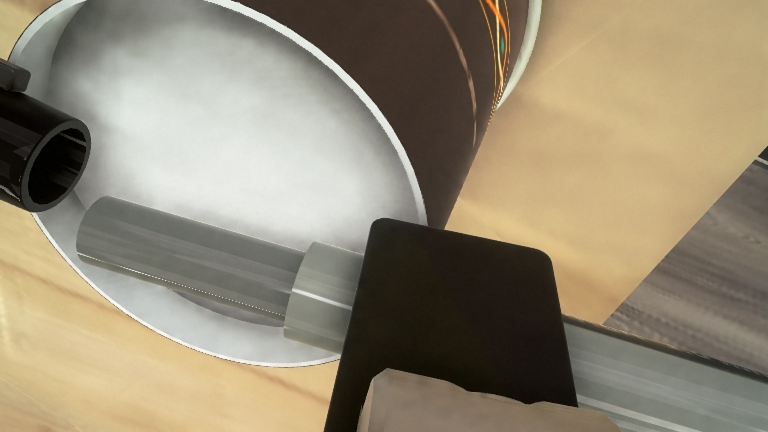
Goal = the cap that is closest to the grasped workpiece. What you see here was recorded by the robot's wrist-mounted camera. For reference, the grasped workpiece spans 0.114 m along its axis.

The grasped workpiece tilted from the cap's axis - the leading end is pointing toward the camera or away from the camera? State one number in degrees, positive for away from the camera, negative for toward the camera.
+7.2
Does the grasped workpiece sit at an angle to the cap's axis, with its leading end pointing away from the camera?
yes
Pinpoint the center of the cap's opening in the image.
(58, 166)
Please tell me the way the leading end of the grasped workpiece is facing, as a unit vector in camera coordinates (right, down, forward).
[-0.96, -0.27, 0.06]
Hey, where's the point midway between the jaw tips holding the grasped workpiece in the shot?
(441, 303)
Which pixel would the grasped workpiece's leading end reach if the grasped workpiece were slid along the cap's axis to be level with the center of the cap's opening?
(47, 206)
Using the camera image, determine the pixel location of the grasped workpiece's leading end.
(100, 229)
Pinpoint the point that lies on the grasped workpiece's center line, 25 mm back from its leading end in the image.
(288, 284)
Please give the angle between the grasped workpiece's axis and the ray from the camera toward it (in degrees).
60.6
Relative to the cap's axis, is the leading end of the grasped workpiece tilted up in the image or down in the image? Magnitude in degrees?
7.1° down
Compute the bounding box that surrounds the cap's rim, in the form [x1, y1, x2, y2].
[28, 128, 86, 204]
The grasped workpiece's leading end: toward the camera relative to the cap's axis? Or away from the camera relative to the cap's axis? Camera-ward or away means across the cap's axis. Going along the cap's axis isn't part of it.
away
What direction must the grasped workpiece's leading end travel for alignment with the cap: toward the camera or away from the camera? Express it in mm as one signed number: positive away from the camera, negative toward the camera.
-2.3
